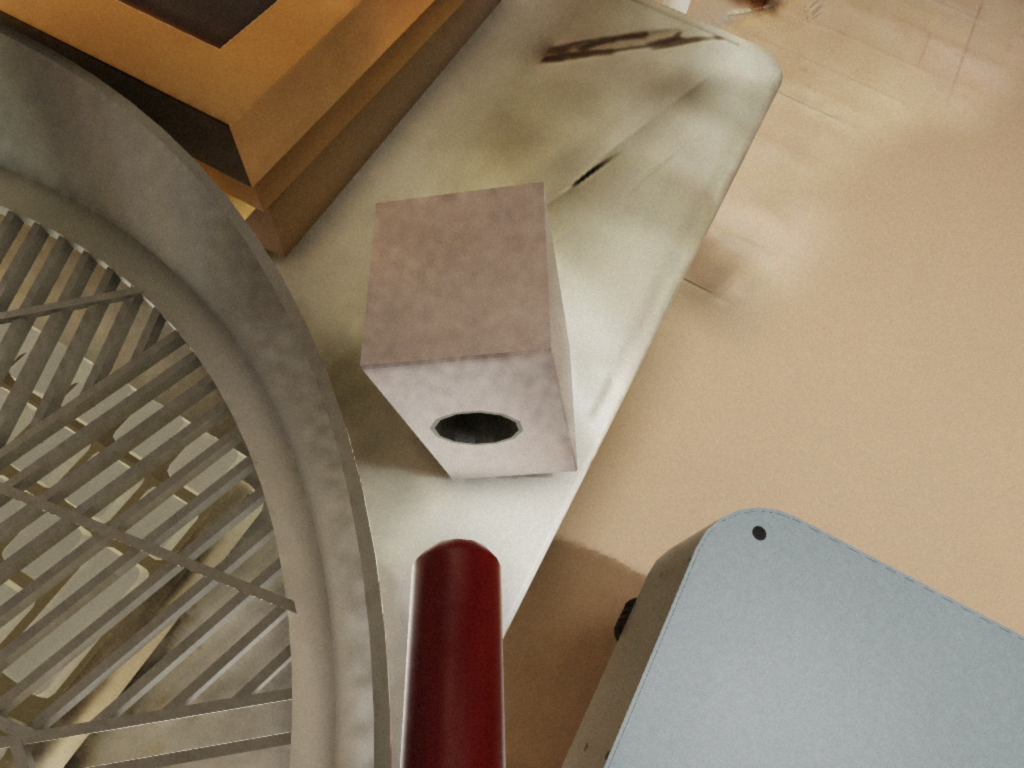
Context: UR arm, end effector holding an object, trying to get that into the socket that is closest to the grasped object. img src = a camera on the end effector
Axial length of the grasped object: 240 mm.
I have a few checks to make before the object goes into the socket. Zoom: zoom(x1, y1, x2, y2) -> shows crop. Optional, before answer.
zoom(160, 308, 620, 768)
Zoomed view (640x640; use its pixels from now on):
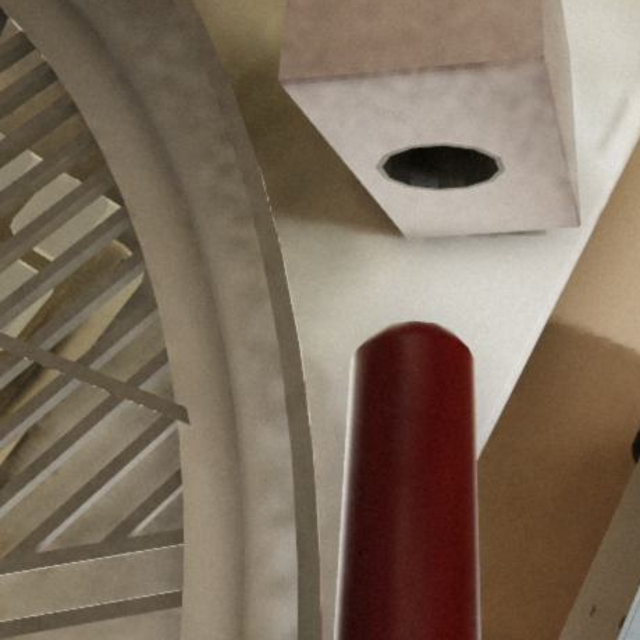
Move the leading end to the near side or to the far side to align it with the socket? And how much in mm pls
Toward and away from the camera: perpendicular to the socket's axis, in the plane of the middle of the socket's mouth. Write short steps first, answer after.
Leading end at (413, 336), socket at (440, 168)
Gap along the axis ≈ 30.5 mm
Pushed straight in, it lands at (416, 171)
Its miss has a component of 3.1 px to the far side
Scale that way ≈ 1.98 px/mm
Offset = 3.1 / 1.98 = 1.6 mm
So: 1.6 mm to the near side
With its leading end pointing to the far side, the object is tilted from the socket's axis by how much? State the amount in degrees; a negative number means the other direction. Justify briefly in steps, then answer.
If it were straight, the object would be seen about 79° from end-on
It's seen about 69° from end-on
Its back end leans 79 - 69 = 10° to the near side, so its leading end points to the far side
So: 10
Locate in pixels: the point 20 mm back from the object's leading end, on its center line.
(411, 457)
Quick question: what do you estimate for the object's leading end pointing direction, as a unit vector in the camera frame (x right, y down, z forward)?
[-0.03, -0.81, 0.58]
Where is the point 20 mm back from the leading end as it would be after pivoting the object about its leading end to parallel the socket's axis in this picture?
(410, 461)
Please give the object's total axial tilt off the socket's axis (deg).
10
